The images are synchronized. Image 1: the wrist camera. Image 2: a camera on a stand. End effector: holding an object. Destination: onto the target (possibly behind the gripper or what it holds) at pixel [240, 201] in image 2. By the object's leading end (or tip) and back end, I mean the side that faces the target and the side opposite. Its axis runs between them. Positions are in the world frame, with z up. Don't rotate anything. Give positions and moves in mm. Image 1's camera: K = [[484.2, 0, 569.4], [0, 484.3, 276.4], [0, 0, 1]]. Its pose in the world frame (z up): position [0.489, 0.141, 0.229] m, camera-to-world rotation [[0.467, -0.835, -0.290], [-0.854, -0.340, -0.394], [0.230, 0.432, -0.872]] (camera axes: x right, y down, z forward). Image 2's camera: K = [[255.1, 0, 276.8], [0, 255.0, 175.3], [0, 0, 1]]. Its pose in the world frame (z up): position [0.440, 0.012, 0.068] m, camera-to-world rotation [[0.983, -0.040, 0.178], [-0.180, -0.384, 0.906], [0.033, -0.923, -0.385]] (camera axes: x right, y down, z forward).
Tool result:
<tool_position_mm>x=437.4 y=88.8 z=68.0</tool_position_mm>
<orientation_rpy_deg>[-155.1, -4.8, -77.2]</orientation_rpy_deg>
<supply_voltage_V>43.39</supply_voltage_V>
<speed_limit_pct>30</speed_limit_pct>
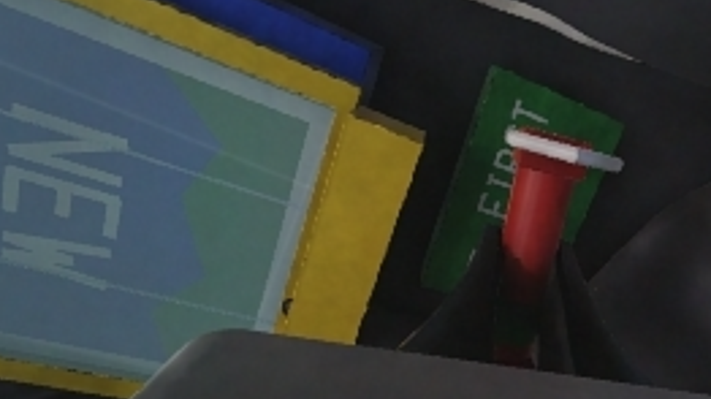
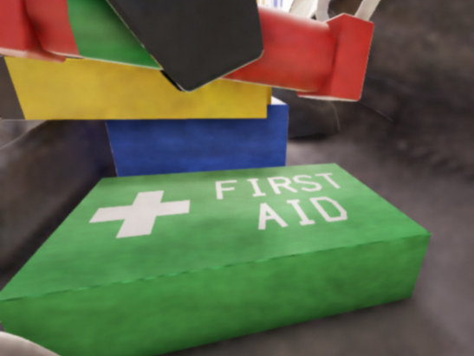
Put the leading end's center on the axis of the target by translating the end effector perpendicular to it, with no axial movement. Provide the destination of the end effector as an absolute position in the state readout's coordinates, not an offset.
x=445.8 y=87.4 z=68.0

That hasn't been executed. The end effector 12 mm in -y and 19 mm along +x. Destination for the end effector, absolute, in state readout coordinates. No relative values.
x=456.4 y=76.8 z=68.0
